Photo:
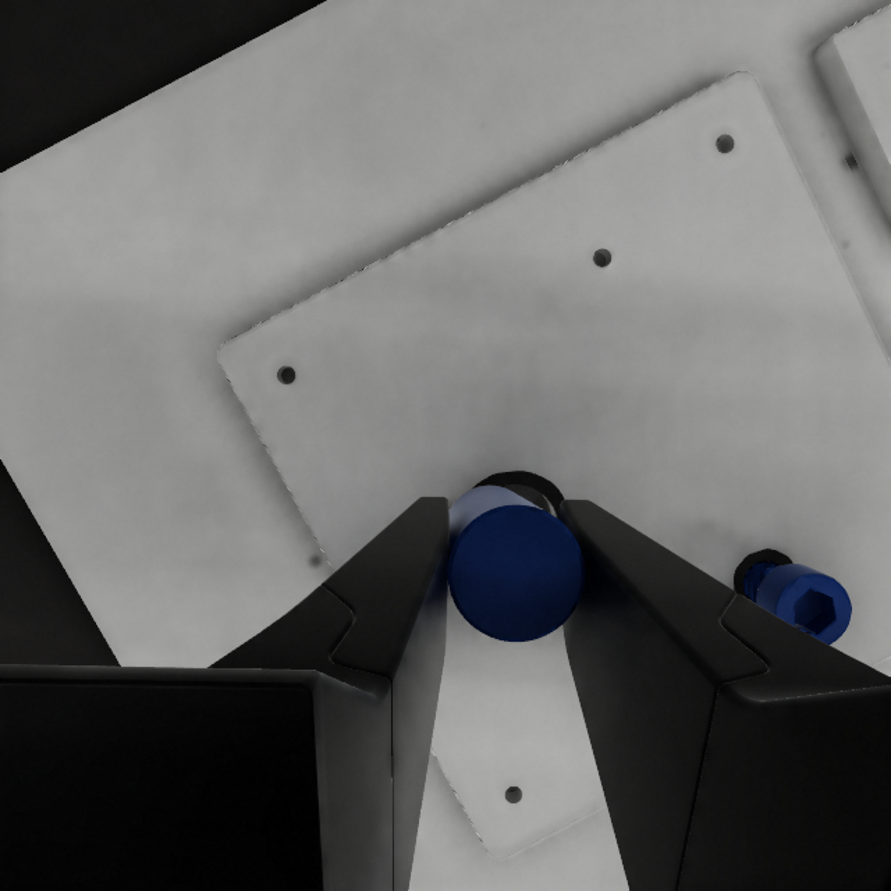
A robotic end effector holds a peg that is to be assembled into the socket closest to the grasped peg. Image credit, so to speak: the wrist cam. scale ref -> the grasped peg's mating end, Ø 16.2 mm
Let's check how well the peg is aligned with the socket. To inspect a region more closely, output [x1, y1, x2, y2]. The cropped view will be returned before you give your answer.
[340, 430, 610, 700]
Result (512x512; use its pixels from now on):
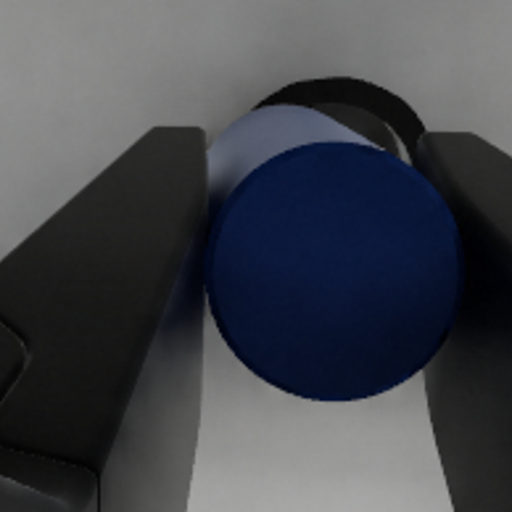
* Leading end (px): [284, 188]
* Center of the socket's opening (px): [329, 189]
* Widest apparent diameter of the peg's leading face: 170 px
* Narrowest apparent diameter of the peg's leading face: 168 px
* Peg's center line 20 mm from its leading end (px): [299, 212]
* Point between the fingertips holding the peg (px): [289, 194]
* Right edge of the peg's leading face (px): [368, 188]
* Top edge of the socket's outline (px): [329, 101]
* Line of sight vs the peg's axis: 7°
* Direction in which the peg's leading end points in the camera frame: [-0.01, 0.01, 1.00]
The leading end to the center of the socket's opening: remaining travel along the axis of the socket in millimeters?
Can't tell exactly when looking along the axis: about 0 to 12 mm. A look from the side would help.
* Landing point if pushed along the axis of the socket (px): [280, 181]
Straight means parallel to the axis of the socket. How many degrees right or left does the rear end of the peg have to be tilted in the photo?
2° right.
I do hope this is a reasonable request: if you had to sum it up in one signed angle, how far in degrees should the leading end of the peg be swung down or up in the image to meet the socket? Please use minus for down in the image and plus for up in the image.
+5°
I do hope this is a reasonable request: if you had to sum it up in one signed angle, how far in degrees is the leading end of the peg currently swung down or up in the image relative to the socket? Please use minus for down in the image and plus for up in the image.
-5°
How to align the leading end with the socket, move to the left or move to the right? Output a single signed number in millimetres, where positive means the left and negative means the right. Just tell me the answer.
-4.9
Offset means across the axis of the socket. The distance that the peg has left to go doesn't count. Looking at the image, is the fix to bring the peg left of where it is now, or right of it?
The fix is to bring it right.
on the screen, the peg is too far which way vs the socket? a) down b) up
b
